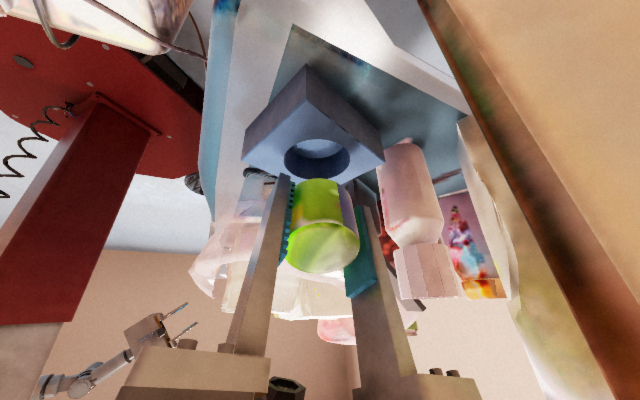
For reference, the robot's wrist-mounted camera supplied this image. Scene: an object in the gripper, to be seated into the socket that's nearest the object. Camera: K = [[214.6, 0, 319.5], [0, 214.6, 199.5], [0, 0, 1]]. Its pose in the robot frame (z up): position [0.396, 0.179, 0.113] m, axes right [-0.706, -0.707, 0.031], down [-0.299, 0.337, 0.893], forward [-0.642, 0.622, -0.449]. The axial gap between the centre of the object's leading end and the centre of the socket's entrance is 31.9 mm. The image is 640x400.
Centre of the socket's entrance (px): [316, 162]
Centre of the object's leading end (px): [317, 206]
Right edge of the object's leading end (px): [351, 205]
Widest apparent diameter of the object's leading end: 68 px
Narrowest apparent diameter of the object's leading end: 53 px
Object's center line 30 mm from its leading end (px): [321, 245]
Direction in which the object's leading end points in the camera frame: [-0.06, -0.59, 0.80]
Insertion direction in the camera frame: [-0.03, -0.89, 0.45]
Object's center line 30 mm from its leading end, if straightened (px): [319, 257]
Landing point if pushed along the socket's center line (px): [316, 163]
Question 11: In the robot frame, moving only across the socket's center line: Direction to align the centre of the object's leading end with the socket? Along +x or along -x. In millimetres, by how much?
+x, 0.5 mm
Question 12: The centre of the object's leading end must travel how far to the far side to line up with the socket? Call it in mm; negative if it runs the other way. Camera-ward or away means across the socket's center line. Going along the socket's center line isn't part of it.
-1.0
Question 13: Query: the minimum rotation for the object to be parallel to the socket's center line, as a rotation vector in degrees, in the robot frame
[-21, -17, 0]
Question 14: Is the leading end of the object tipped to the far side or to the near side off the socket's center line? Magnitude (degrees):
Far side, 26.9°
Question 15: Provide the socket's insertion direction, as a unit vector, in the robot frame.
[0.00, 0.00, -1.00]
